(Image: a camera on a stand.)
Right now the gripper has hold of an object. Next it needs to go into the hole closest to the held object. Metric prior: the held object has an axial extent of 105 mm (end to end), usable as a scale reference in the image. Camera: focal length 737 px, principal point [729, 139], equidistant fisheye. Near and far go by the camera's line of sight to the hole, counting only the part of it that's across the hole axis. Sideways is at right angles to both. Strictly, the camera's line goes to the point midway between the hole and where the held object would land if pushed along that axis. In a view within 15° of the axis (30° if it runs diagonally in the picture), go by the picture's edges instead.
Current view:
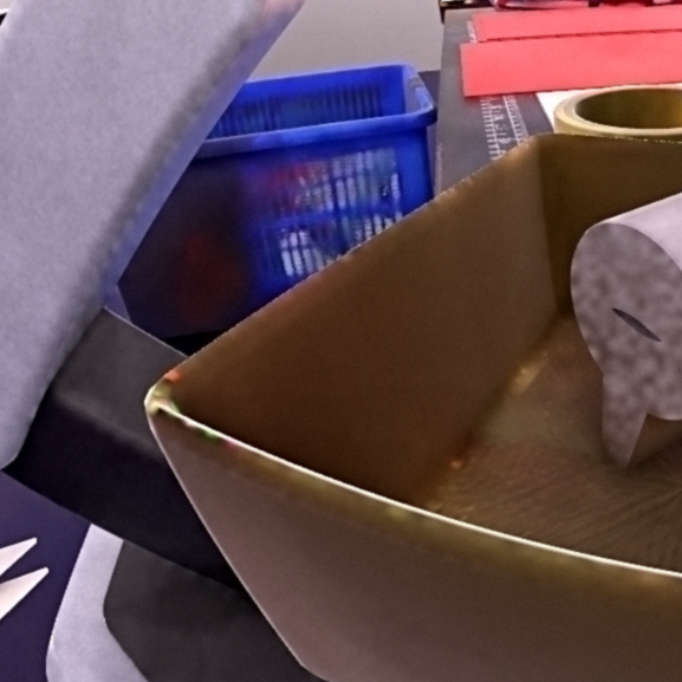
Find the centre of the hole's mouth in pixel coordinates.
[635, 324]

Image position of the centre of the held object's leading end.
[41, 554]

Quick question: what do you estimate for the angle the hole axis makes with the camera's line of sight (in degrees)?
55.8

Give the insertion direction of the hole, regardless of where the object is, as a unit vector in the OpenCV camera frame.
[0.66, -0.20, 0.72]

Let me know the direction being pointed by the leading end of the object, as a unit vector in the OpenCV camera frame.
[0.56, -0.35, 0.75]

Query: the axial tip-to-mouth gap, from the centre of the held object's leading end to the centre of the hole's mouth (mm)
109

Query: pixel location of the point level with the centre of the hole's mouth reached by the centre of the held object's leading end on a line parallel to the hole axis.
[623, 316]

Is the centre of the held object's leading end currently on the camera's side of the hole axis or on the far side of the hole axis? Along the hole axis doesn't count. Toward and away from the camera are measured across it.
Far side

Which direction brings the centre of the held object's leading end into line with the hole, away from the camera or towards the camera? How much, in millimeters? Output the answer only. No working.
3 mm towards

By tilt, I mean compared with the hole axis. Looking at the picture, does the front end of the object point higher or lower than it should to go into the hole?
higher
